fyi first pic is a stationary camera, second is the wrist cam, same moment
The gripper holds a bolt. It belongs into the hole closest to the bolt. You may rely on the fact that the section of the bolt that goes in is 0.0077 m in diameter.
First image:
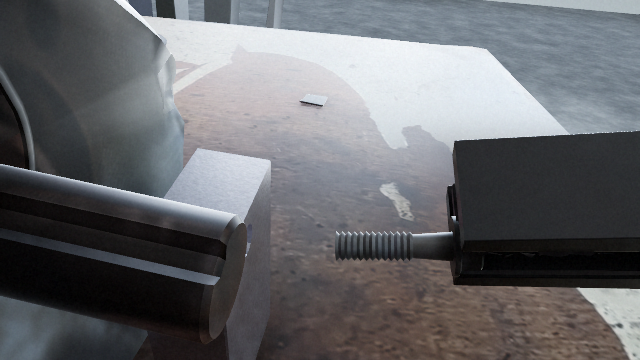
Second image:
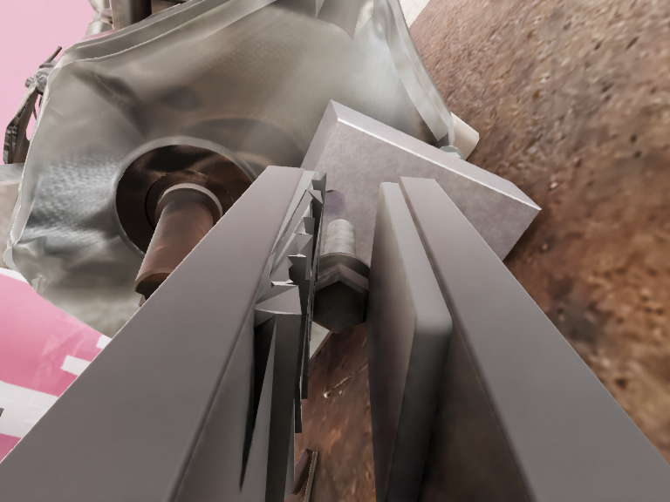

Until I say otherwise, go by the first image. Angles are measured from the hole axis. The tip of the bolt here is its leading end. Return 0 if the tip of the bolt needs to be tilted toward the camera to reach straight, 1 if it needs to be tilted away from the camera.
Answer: 0
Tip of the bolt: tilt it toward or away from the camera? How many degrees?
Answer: Toward, 4°
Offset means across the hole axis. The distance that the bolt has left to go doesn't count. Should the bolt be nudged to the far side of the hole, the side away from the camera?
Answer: No
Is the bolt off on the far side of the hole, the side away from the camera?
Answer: Yes
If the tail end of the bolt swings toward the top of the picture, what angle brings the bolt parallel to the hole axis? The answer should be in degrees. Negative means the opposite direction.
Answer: -10
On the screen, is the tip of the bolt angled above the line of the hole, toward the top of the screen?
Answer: No
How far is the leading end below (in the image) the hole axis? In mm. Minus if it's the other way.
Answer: -2.9
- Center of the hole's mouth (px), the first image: (247, 240)
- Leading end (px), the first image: (336, 246)
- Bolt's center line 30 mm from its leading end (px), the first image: (452, 246)
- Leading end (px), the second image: (340, 233)
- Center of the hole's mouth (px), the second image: (332, 204)
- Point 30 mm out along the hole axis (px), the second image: (343, 255)
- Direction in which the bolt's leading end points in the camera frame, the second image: [0.02, -0.40, 0.92]
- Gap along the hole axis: 24.0 mm
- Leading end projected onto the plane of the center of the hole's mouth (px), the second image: (331, 195)
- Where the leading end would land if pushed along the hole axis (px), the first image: (250, 230)
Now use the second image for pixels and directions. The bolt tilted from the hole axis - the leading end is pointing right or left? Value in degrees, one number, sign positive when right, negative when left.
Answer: 5
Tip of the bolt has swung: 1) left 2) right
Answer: 2
